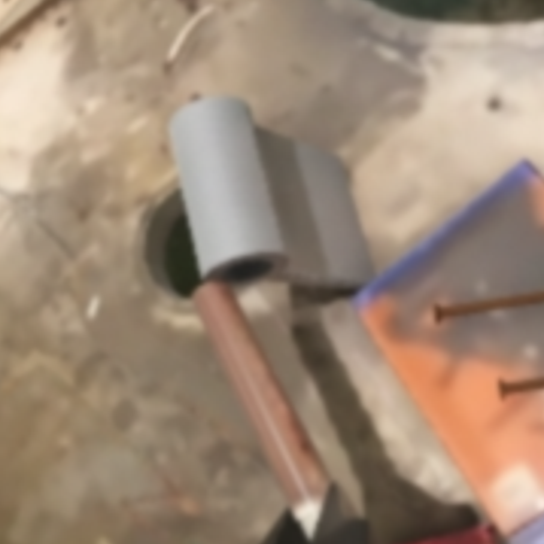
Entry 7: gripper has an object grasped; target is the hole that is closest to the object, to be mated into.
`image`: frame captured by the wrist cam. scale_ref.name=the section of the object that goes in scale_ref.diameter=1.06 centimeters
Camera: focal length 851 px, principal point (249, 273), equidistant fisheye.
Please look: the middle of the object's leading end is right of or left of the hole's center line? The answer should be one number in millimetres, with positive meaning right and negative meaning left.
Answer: -9.8
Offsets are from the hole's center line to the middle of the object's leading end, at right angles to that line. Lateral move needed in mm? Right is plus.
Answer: 9.8 mm
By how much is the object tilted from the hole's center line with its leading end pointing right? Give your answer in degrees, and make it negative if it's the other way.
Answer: -13
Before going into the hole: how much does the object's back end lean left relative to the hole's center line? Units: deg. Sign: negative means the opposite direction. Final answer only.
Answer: -13
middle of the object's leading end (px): (208, 288)
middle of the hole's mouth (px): (246, 271)
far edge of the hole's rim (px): (248, 280)
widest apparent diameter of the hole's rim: 54 px
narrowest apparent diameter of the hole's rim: 19 px
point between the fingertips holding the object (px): (321, 494)
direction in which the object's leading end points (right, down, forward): [-0.44, -0.84, 0.33]
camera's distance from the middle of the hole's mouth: 20.3 cm
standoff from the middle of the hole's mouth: 2.0 mm
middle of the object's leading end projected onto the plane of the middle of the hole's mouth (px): (206, 280)
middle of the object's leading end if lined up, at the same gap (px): (248, 278)
